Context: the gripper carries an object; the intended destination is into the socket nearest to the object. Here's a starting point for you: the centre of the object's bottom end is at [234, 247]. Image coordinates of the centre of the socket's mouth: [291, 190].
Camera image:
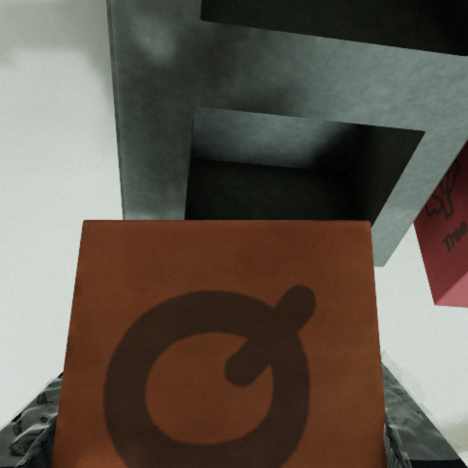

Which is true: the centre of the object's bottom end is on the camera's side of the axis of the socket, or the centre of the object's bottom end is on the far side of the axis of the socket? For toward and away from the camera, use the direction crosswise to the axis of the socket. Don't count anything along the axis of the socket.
Camera's side

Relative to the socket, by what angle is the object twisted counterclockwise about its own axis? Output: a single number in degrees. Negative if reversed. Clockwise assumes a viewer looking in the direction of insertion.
9

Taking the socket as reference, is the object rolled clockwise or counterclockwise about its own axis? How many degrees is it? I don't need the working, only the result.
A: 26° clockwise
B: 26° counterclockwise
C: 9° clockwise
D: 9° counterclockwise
D

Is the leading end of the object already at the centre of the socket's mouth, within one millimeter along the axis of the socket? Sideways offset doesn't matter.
No

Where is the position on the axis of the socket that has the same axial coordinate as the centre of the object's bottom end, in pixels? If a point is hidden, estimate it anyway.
[295, 259]

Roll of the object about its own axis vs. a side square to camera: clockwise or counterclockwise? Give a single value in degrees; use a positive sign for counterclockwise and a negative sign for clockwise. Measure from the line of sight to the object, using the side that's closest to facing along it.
3

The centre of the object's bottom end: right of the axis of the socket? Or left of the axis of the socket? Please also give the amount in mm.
13.5 mm left

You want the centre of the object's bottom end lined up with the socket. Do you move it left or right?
Right

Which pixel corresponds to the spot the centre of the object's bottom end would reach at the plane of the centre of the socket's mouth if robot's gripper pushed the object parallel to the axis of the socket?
[236, 177]

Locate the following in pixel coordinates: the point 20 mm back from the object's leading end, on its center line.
[232, 344]

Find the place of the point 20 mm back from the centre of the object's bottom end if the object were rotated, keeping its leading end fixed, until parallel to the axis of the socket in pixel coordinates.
[232, 337]

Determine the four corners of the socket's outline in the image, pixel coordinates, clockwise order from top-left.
[193, 106], [426, 131], [359, 249], [182, 237]

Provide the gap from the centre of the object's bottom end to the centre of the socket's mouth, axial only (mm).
19.8

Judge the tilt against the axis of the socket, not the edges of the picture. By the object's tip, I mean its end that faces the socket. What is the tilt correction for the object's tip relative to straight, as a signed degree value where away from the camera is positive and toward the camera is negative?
+19°

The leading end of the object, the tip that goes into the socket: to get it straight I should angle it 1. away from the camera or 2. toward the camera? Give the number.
1
